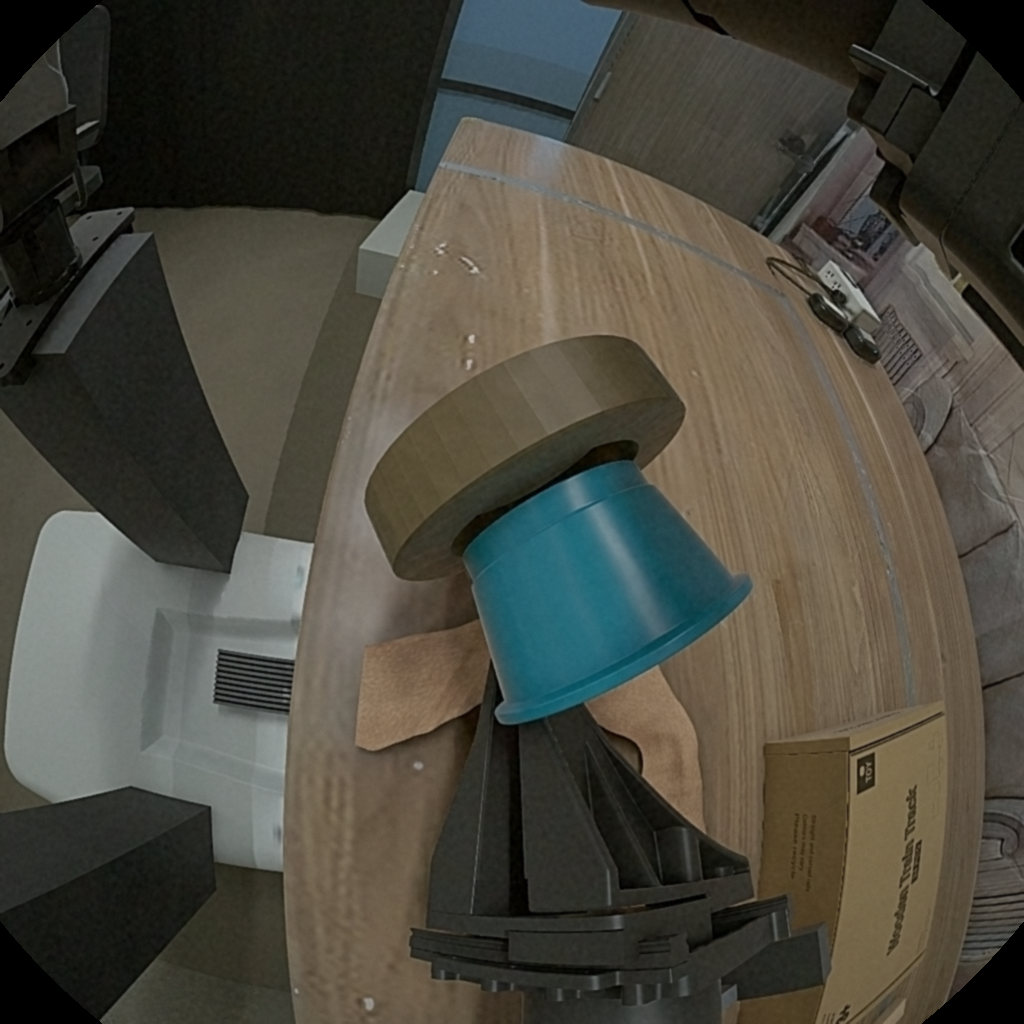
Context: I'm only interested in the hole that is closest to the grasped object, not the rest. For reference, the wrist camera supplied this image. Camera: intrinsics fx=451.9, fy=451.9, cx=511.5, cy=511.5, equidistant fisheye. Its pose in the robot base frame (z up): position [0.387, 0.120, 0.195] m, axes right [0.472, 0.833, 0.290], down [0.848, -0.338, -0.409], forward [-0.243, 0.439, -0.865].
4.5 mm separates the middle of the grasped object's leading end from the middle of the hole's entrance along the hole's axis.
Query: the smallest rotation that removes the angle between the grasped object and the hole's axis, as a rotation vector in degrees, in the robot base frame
[0, 1, 1]
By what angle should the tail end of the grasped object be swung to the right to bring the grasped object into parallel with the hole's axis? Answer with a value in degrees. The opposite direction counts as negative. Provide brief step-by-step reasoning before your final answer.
Leading end at (551, 516)
30 mm back along its center line: (604, 612)
If it were straight, that would be at (606, 611)
The difference has a component of 1.7 px to the left
At about 3.75 px/mm, that's 1.7 / 3.75 = 0.5 mm
Its tail end leans asin(0.5 / 30) = 1° that way, so its leading end points to the right
Answer: 1
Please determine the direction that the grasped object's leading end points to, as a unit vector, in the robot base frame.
[-1.00, 0.02, -0.01]
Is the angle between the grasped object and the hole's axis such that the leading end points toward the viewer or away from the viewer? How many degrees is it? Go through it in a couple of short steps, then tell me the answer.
If it were straight, the grasped object would be seen about 79° from end-on
It's seen about 78° from end-on
Its tail end leans 79 - 78 = 1° toward the viewer, so its leading end points away from the viewer
Answer: away, 1°
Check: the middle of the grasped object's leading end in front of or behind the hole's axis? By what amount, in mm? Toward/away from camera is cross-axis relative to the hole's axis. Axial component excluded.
in front, 3.2 mm
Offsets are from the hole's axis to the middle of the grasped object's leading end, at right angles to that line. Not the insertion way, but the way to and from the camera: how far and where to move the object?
3.2 mm farther from the camera
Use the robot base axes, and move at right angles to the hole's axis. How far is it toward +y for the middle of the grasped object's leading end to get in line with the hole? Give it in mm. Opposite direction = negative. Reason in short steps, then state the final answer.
Move to the right ≈ 0.8 mm, along [0.00, 0.85, 0.52]
Move away from the viewer ≈ 3.2 mm, along [0.00, 0.52, -0.85]
y: 0.8 × 0.85 + 3.2 × 0.52 = 2.3 mm
Answer: 2.3
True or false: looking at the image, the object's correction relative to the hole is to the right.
True
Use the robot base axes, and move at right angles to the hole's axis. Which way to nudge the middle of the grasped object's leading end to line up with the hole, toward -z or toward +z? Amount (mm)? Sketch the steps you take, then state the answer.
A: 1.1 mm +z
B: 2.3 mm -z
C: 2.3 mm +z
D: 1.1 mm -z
Move to the right ≈ 0.8 mm, along [0.00, 0.85, 0.52]
Move away from the viewer ≈ 3.2 mm, along [0.00, 0.52, -0.85]
z: 0.8 × 0.52 + 3.2 × -0.85 = -2.3 mm
Answer: B
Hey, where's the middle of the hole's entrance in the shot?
(547, 503)
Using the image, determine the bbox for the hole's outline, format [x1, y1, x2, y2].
[451, 439, 638, 556]
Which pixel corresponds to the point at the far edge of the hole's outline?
(557, 520)
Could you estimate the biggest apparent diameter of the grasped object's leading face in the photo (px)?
198 px
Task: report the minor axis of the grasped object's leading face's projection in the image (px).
44 px
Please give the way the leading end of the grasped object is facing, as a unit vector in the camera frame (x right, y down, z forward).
[-0.45, -0.85, 0.26]
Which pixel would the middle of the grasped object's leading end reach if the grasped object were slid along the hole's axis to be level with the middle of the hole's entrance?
(544, 502)
